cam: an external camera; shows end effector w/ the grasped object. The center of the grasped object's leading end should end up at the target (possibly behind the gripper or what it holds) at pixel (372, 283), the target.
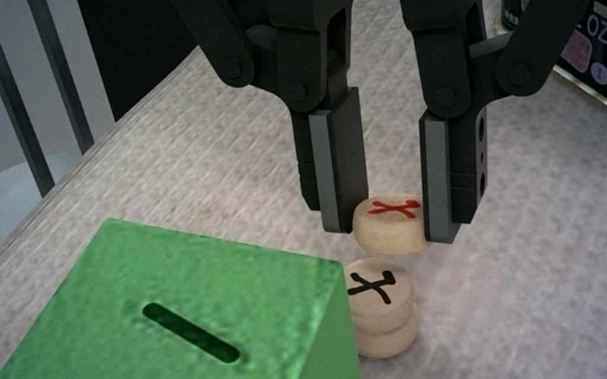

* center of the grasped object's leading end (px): (396, 239)
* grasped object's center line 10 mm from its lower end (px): (395, 207)
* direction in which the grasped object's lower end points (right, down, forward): [0.08, 0.93, 0.36]
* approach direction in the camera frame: [0.11, 0.74, 0.66]
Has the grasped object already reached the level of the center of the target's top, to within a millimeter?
no
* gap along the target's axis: 16.1 mm
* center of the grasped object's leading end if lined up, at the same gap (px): (368, 245)
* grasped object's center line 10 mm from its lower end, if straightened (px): (395, 214)
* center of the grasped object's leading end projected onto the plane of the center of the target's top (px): (399, 277)
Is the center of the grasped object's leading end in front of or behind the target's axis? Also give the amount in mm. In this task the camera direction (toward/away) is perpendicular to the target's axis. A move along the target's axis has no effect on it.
behind, 1.6 mm
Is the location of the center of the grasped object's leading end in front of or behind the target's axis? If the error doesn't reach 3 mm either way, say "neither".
neither
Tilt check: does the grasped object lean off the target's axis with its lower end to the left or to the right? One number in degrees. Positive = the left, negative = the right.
1.5
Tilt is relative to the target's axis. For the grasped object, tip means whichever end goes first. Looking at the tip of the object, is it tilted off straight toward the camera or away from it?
Toward
